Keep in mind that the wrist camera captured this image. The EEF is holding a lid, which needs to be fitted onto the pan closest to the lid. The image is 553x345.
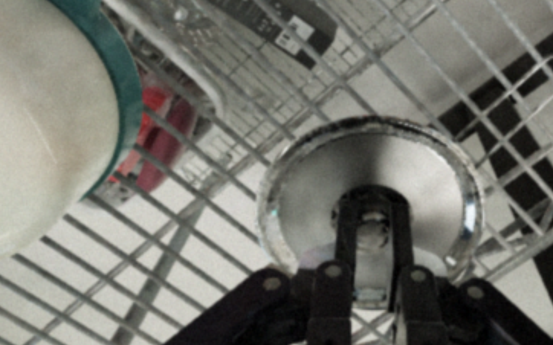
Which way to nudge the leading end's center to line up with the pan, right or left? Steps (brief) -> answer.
Leading end at [372, 214], pan at [380, 235]
Gap along the axis ≈ 15.1 mm
Pushed straight on, it lands at [372, 193]
Its miss has a component of 7.7 px left
Scale that way ≈ 2.12 px/mm
Offset = 7.7 / 2.12 = 3.6 mm
Final answer: right
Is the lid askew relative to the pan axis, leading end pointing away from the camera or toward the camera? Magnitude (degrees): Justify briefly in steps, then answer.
Leading end at [372, 214]
10 mm back along its center line: [371, 229]
If it were straight, that would be at [371, 229]
The difference has a component of 0.2 px toward the camera
At about 1.97 px/mm, that's 0.2 / 1.97 = 0.1 mm
Its back end leans asin(0.1 / 10) = 1° that way, so its leading end points away from the camera
Final answer: 1° away
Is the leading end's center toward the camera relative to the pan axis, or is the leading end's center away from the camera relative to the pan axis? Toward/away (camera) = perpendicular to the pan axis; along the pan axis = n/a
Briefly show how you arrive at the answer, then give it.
Leading end at [372, 214], pan at [380, 235]
Gap along the axis ≈ 15.1 mm
Pushed straight on, it lands at [372, 193]
Its miss has a component of 42.3 px toward the camera
Scale that way ≈ 1.75 px/mm
Offset = 42.3 / 1.75 = 24.2 mm
Final answer: toward
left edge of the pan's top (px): [276, 237]
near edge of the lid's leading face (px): [372, 126]
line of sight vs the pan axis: 40°
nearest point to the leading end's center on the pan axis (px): [380, 258]
